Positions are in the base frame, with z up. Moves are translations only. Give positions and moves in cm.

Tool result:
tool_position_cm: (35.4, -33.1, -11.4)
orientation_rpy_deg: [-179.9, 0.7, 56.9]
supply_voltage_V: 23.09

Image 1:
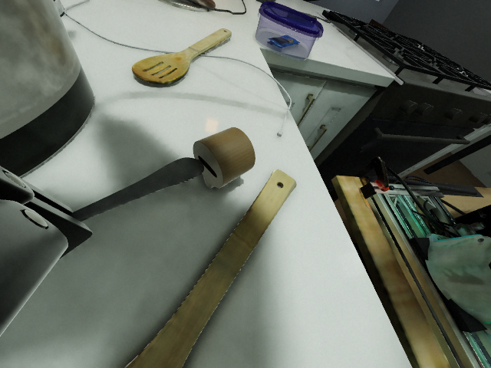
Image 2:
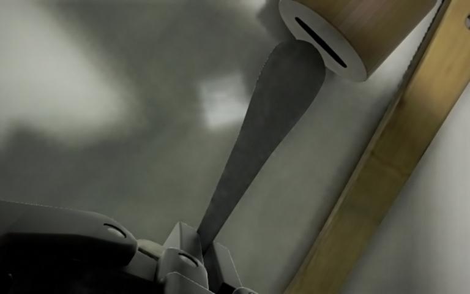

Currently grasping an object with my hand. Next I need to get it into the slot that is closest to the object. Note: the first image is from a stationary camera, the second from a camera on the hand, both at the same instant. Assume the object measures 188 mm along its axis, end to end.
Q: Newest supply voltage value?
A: 23.09 V
